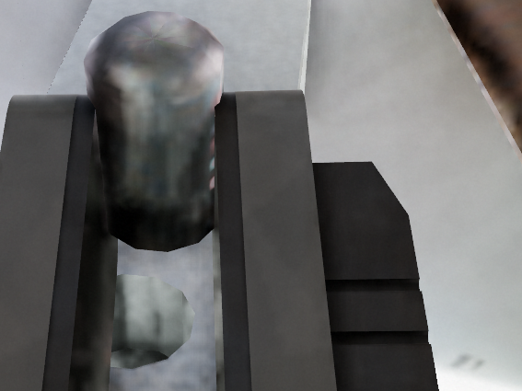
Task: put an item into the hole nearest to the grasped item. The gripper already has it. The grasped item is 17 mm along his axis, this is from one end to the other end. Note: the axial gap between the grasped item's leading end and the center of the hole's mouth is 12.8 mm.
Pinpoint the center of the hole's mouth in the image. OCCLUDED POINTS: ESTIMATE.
[126, 319]
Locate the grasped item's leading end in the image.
[161, 207]
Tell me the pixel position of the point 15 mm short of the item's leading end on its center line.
[154, 63]
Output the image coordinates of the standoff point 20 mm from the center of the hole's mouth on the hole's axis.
[114, 139]
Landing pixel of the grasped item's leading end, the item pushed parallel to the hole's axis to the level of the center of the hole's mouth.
[165, 317]
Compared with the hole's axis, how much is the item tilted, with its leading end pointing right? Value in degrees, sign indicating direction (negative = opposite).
1
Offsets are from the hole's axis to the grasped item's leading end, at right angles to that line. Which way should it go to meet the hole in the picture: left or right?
Left
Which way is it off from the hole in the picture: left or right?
Right
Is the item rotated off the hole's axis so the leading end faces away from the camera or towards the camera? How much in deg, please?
Away, 7 degrees
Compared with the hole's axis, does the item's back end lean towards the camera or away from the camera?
Towards
